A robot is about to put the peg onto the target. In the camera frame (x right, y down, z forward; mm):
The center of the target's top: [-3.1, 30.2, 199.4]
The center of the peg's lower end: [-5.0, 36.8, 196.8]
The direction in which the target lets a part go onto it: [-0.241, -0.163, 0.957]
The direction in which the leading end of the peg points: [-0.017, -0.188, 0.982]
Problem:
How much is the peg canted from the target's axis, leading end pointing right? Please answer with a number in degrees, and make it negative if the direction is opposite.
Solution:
13
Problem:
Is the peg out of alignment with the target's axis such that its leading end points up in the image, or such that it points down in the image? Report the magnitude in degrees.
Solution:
Up, 1°
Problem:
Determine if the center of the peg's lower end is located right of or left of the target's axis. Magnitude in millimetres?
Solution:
Left, 3 mm
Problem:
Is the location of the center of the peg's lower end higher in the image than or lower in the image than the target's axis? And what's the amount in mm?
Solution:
Lower, 6 mm
